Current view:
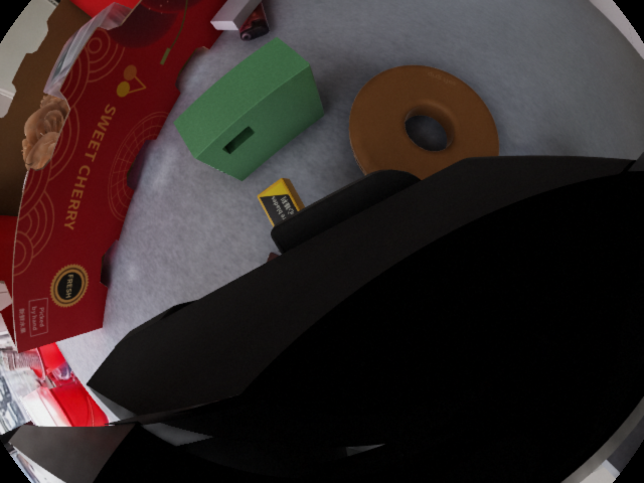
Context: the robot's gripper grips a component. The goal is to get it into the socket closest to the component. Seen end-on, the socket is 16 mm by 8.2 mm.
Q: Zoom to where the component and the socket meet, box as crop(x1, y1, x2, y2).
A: crop(190, 110, 340, 260)
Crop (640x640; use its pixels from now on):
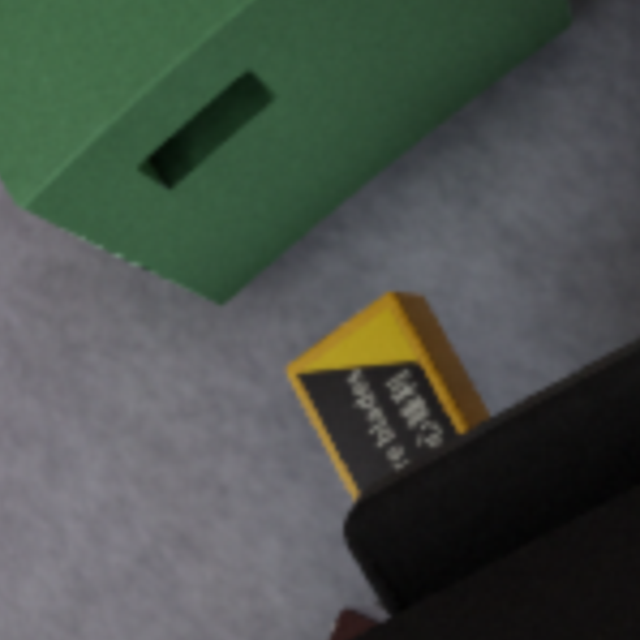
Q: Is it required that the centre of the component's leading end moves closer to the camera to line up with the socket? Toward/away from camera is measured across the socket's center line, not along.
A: Yes
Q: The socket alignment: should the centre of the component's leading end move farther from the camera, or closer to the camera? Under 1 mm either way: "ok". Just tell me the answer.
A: Closer
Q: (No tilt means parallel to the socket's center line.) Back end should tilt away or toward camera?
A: toward
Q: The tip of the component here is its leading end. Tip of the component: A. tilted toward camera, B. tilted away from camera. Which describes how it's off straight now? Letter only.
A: A
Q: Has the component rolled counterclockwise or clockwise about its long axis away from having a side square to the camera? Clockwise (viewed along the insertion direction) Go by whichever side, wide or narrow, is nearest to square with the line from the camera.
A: Counterclockwise
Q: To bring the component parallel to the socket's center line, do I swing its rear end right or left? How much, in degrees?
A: Right, 8°
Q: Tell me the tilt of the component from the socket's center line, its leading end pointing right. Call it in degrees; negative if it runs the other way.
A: 8
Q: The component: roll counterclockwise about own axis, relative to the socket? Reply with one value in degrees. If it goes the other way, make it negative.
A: 14
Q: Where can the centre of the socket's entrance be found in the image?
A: (207, 131)
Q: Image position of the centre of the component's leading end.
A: (352, 329)
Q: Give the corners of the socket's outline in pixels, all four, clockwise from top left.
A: (135, 168), (249, 68), (277, 97), (169, 191)
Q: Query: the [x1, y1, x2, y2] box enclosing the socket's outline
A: [135, 68, 277, 191]
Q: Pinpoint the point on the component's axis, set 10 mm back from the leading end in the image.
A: (396, 411)
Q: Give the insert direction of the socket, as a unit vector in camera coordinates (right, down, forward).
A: [-0.61, -0.79, 0.08]
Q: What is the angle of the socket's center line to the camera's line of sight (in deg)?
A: 57°
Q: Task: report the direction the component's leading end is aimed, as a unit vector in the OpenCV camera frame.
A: [-0.48, -0.87, 0.01]
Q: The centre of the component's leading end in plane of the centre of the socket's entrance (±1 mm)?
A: No
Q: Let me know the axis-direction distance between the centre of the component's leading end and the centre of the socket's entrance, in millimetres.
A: 27 mm
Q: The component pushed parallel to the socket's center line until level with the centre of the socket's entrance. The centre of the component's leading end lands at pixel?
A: (218, 151)
